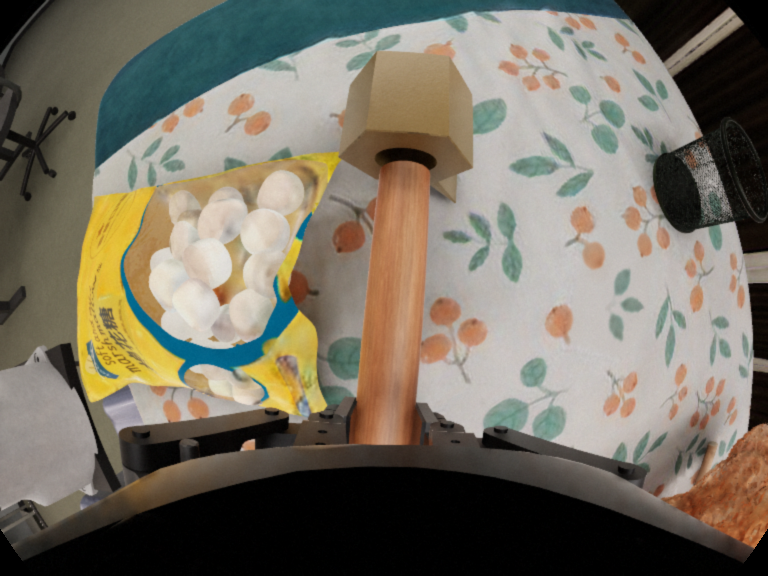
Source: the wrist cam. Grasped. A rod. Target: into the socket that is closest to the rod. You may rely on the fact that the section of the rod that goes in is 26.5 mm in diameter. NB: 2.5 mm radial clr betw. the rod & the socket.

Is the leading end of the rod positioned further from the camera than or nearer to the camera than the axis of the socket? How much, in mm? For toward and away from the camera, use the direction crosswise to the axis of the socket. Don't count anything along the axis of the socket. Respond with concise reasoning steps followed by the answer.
Leading end at x=405, y=173, socket at x=405, y=161
Gap along the axis ≈ 4.3 mm
Pushed straight in, it lands at x=405, y=165
Its miss has a component of 4.2 px further from the camera
Scale that way ≈ 0.77 px/mm
Offset = 4.2 / 0.77 = 5.5 mm
Answer: Further, 5.5 mm
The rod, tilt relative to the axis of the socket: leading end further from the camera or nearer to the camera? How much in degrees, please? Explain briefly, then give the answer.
If it were straight, the rod would be seen about 68° from end-on
It's seen about 61° from end-on
Its rear end leans 68 - 61 = 7° nearer to the camera, so its leading end points further from the camera
Answer: Further, 7°
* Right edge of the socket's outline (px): x=436, y=164
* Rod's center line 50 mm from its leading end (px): x=398, y=266
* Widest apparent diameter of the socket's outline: 63 px
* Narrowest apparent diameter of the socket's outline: 25 px
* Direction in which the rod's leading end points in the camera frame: [0.08, -0.99, 0.13]
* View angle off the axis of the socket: 66°
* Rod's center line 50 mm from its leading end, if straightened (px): x=397, y=268
